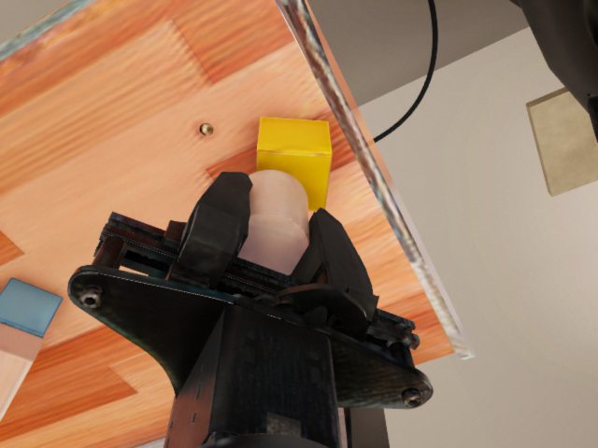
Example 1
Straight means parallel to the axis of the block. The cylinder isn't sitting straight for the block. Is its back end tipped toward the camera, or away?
Toward

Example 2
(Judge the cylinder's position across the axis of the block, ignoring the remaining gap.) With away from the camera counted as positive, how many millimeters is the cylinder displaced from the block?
5 mm

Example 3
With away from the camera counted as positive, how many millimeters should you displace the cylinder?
-5 mm

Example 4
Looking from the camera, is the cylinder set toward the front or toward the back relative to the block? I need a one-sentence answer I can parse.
It is set toward the back.

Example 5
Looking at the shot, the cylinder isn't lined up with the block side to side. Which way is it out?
Left

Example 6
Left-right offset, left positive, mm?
8 mm
